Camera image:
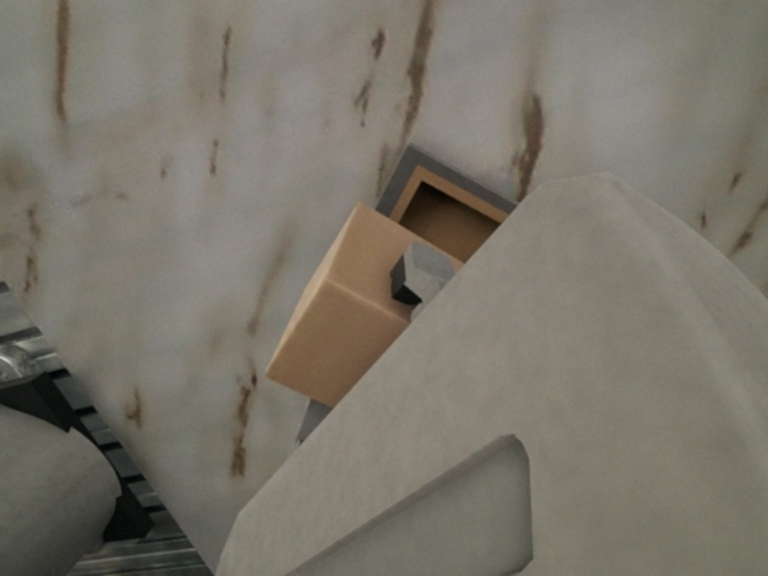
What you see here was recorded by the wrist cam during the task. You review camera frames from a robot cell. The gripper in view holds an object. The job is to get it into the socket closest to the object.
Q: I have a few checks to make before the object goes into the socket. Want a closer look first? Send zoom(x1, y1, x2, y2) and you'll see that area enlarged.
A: zoom(210, 120, 650, 560)
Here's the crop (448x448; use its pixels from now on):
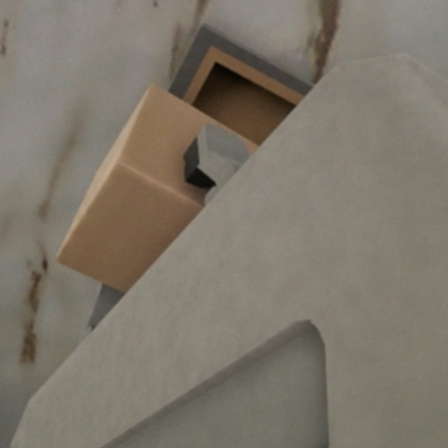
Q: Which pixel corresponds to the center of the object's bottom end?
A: (176, 161)
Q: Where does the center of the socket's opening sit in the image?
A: (237, 140)
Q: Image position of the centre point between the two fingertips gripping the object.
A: (164, 203)
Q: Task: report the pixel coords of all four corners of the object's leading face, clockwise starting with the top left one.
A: (151, 81), (265, 149), (195, 224), (96, 172)
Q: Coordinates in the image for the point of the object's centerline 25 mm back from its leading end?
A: (168, 194)
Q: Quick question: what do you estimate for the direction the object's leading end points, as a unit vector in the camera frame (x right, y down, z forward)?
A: [0.13, -0.60, 0.79]
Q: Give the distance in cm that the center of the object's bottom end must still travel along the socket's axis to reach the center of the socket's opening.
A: 3.0 cm
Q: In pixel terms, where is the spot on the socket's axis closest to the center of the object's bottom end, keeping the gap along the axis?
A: (239, 160)
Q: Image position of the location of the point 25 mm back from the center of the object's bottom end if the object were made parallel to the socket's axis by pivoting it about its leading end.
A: (169, 182)
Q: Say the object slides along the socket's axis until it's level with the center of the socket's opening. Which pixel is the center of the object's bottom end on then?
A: (182, 142)
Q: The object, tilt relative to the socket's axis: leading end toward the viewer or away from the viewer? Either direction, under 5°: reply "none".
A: toward
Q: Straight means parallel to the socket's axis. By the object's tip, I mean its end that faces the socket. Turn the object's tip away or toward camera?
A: away
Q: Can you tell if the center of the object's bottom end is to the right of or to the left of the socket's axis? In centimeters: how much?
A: 3.0 cm left
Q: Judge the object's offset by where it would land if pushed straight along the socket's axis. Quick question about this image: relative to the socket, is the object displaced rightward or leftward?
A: It's displaced leftward.
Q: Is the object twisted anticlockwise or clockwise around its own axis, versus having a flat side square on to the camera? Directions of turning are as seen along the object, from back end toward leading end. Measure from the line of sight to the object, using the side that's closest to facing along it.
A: clockwise
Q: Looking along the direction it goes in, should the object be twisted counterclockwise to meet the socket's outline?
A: Yes.
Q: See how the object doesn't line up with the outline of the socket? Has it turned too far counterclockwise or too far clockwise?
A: clockwise
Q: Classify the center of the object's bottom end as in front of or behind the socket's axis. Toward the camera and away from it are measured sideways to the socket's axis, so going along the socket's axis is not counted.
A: behind
